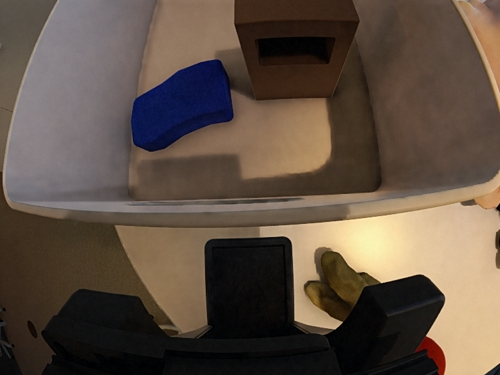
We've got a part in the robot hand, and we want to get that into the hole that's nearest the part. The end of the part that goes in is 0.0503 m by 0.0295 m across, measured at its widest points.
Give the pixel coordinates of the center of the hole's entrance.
[295, 51]
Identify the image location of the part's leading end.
[248, 238]
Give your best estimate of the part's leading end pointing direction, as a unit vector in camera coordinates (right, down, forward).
[-0.04, -0.97, 0.26]
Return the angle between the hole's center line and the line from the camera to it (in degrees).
53°
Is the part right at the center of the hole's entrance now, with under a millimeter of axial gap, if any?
No
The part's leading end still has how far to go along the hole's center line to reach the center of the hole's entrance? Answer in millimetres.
128.9 mm
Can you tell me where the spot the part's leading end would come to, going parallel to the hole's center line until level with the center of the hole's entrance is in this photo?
[244, 56]
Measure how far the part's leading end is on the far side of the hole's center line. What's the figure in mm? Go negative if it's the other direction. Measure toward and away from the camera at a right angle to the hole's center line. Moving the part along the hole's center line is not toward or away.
+3.0
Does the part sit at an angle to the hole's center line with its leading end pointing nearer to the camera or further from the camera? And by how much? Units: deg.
Further, 9°
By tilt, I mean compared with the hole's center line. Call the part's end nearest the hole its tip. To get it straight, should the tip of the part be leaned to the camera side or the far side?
Lean it 9° to the camera side.
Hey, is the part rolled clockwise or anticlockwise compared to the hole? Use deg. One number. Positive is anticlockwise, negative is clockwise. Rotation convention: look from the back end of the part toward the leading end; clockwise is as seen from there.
-9
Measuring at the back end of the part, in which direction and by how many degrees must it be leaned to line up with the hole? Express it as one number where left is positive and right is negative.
+2°
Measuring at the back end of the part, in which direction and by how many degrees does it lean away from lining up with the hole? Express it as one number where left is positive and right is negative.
-2°
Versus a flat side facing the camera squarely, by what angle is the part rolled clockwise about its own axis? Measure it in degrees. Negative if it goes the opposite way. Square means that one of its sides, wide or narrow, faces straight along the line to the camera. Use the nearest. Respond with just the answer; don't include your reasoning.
0
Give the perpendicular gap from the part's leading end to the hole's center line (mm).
37.0 mm
